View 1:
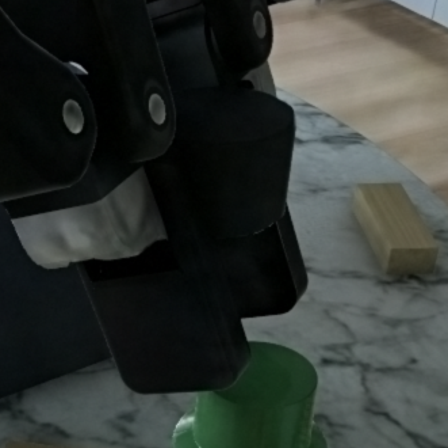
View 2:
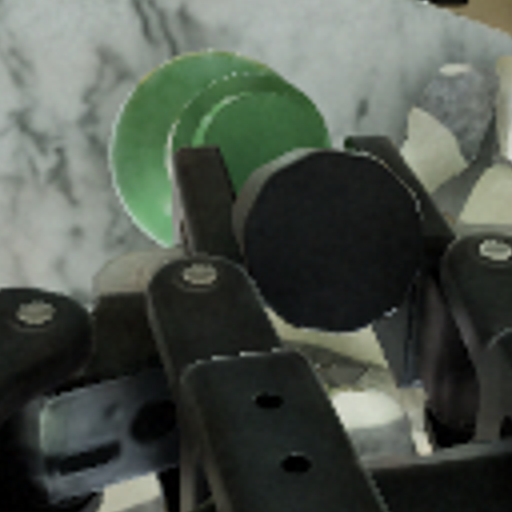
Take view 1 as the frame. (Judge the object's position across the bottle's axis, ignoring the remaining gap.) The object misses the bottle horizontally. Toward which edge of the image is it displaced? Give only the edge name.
left
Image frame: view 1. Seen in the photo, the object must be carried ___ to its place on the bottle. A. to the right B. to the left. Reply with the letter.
A
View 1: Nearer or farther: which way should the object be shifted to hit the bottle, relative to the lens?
Nearer
